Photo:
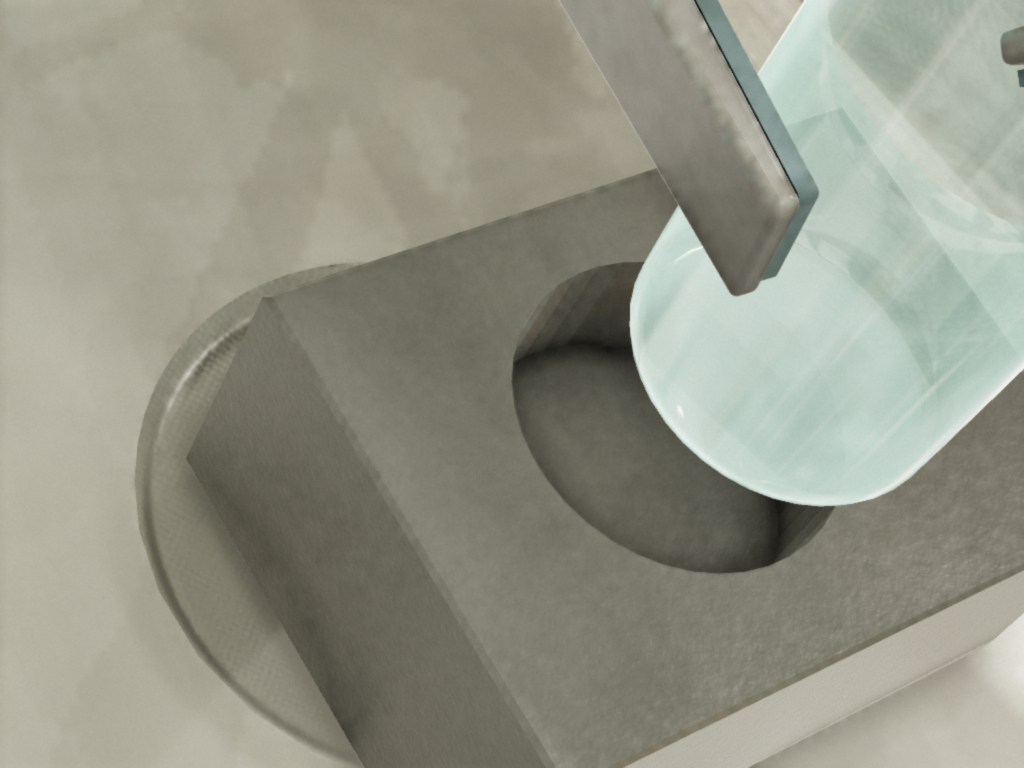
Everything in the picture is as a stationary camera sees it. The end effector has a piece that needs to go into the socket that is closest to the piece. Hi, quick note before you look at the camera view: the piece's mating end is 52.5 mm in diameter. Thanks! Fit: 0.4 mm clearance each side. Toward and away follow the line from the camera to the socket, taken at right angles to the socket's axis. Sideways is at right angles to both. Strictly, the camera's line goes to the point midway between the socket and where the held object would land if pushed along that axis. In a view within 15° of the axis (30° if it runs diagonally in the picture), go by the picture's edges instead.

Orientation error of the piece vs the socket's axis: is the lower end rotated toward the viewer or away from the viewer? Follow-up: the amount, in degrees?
0.9° toward
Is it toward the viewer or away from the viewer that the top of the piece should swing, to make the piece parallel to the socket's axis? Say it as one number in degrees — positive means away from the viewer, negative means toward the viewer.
-0.9
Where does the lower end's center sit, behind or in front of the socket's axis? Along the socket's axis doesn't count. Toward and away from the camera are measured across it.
behind
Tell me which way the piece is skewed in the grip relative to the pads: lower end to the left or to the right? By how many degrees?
12.2° left
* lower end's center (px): (779, 366)
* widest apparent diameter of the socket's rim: 361 px
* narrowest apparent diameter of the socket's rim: 276 px
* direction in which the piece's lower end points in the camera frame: [-0.34, 0.53, 0.78]
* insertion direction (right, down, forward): [-0.34, 0.52, 0.79]
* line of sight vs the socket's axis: 39.8°
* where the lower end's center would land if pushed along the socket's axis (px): (767, 381)
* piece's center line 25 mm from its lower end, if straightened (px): (854, 274)
